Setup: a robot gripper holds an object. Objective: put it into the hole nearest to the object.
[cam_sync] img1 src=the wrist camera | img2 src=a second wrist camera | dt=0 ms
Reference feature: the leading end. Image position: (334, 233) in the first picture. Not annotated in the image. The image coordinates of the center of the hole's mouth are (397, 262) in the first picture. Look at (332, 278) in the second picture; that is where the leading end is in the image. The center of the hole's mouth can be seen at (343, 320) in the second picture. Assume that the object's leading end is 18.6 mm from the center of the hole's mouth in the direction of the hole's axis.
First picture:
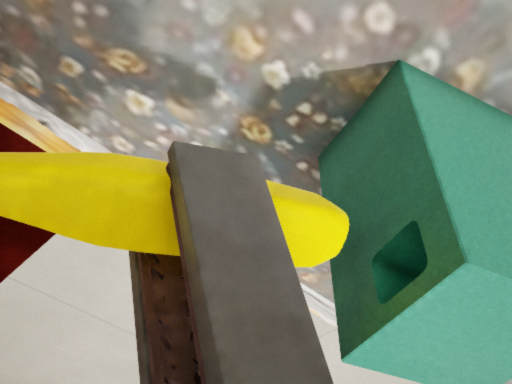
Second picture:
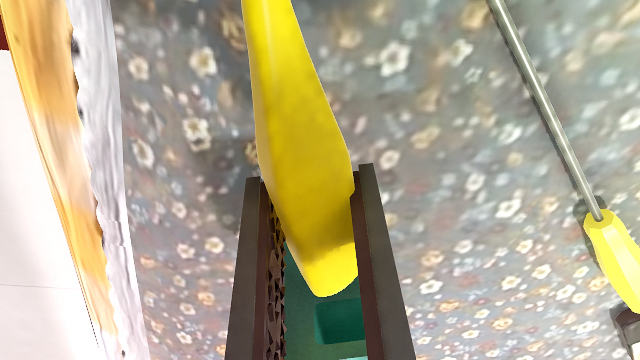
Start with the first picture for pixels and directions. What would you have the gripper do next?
Tilt the object's tail end 9 degrees toward the top of the picture and 9 degrees away from the viewer, pivoting on its leading end. Twist it 25 degrees clockwise, as seen from its tail end. Move the object 1.8 mm toward the bottom of the picture and 3.5 mm toward the viewer. Then push it straight in.
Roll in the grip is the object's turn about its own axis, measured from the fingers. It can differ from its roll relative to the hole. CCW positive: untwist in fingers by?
-27°
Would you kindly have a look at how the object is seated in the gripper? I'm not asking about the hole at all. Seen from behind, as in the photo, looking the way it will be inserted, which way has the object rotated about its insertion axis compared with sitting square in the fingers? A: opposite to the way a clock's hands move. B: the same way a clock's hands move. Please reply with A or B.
A
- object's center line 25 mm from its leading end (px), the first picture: (250, 220)
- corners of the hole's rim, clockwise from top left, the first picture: (370, 258), (415, 216), (429, 266), (379, 308)
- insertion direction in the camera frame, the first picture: [0.89, 0.32, 0.32]
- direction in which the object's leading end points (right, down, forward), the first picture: [0.87, 0.16, 0.47]
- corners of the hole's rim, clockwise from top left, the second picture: (313, 303), (368, 296), (375, 338), (315, 345)
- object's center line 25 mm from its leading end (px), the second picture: (323, 241)
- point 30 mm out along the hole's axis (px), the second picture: (332, 265)
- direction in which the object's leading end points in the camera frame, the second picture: [0.13, 0.62, 0.78]
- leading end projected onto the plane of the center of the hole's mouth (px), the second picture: (338, 311)
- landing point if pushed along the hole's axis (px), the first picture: (392, 253)
